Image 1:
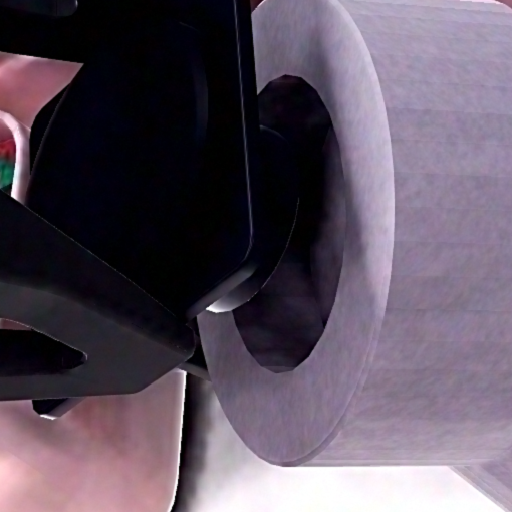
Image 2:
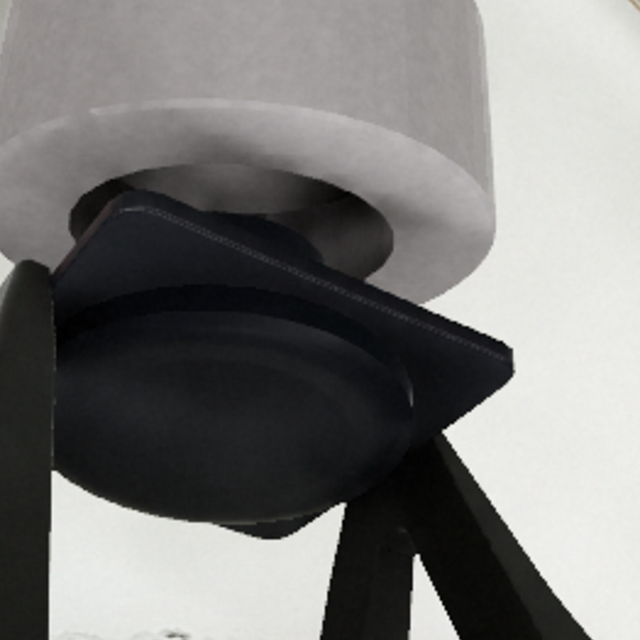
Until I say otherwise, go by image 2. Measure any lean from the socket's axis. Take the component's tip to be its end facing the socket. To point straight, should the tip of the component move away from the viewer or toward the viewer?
toward
